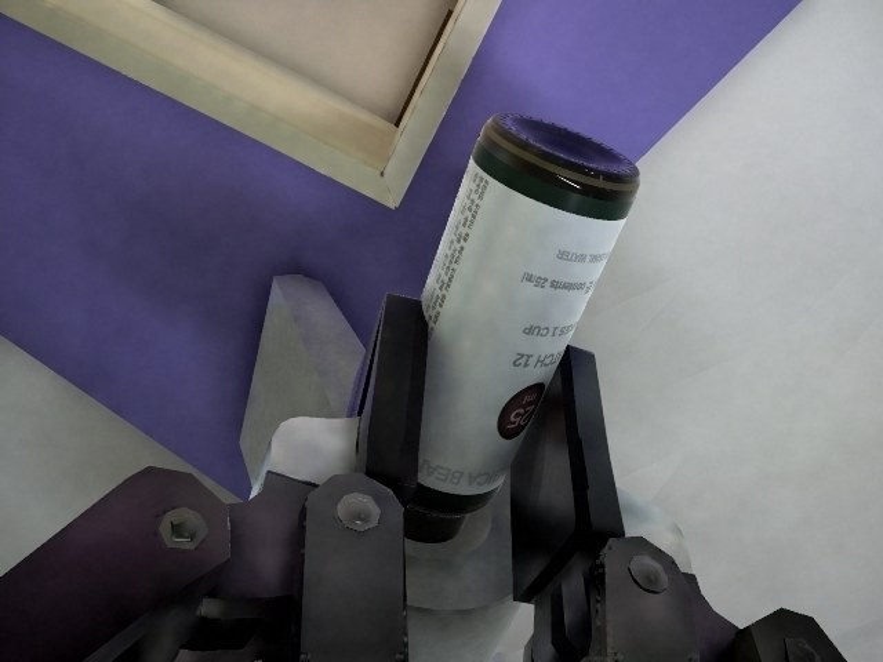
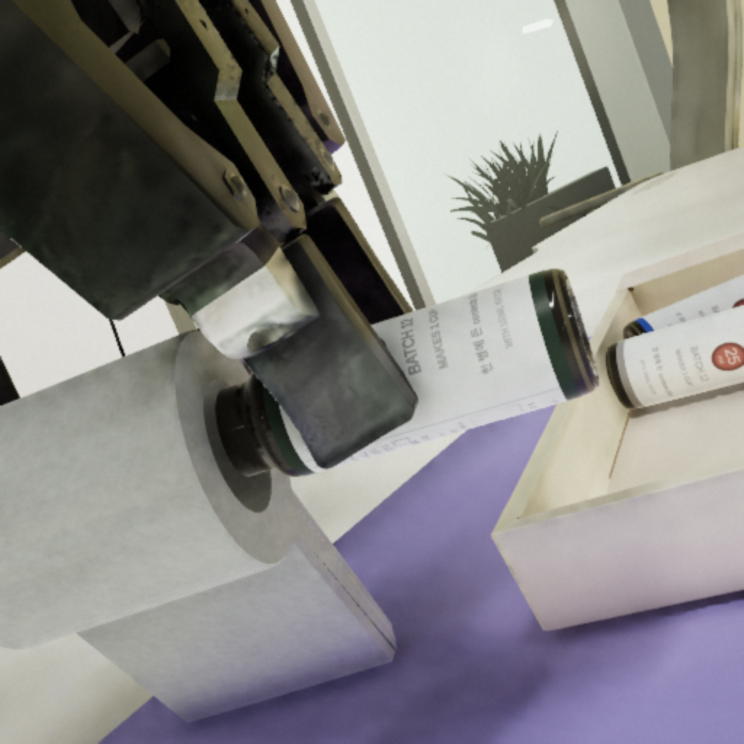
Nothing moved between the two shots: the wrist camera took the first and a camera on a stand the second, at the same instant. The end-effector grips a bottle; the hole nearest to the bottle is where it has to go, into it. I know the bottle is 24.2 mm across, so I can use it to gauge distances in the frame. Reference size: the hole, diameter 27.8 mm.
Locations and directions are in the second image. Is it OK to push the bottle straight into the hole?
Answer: No. Swing the bottle's tail end 3° up in the image, pivoting on its leading end. Shift the bottle 0.27 cm down in the image. Then push it straight in.
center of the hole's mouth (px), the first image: (420, 499)
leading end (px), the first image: (417, 505)
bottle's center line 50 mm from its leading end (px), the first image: (516, 265)
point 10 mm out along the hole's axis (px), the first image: (435, 459)
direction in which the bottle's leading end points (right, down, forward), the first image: [-0.32, 0.84, 0.45]
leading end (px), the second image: (237, 431)
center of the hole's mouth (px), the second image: (238, 445)
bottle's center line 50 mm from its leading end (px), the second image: (477, 359)
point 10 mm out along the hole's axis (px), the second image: (284, 428)
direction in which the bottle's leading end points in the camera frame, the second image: [-0.93, 0.28, 0.25]
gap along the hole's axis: 0.07 cm
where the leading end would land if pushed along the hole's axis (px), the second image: (234, 432)
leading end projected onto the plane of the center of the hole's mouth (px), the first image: (416, 508)
